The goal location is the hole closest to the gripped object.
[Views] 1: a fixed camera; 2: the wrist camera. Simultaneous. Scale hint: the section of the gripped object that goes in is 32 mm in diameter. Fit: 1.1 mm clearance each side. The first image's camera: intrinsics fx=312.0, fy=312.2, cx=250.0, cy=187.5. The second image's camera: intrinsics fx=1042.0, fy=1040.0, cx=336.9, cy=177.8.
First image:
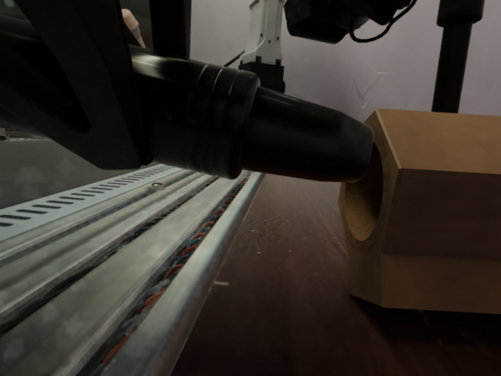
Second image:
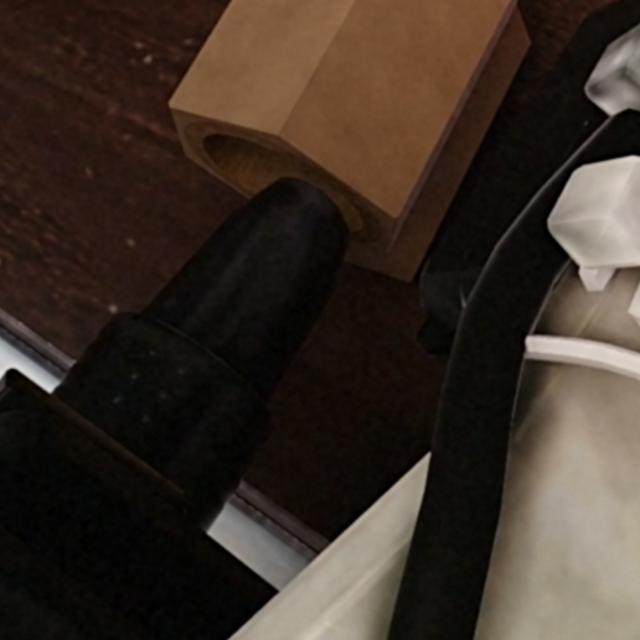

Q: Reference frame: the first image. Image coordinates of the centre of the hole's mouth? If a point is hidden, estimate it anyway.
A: (360, 189)
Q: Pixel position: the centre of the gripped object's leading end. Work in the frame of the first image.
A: (364, 155)
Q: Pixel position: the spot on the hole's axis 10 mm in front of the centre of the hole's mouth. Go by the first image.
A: (331, 187)
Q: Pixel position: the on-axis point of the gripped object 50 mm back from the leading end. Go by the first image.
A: (200, 118)
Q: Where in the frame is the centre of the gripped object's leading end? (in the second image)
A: (316, 206)
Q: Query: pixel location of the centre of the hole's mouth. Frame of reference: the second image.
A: (282, 184)
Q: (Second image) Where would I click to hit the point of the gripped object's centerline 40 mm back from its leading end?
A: (179, 394)
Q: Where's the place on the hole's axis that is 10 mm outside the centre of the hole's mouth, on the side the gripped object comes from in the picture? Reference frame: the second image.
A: (256, 229)
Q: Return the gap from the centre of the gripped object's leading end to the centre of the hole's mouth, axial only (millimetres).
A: 4.5 mm
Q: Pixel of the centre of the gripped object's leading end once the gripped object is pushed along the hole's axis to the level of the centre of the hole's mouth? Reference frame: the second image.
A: (328, 184)
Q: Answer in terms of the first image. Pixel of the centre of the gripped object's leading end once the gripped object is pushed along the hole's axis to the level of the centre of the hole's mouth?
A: (379, 156)
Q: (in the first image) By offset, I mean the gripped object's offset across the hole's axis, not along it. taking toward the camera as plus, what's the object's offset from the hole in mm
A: +12.5 mm
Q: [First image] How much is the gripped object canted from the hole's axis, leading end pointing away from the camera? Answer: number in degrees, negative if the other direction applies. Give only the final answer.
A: -4
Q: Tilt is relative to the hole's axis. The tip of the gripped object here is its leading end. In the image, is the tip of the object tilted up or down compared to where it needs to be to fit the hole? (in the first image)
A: down
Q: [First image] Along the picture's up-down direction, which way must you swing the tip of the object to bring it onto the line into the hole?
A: Upward
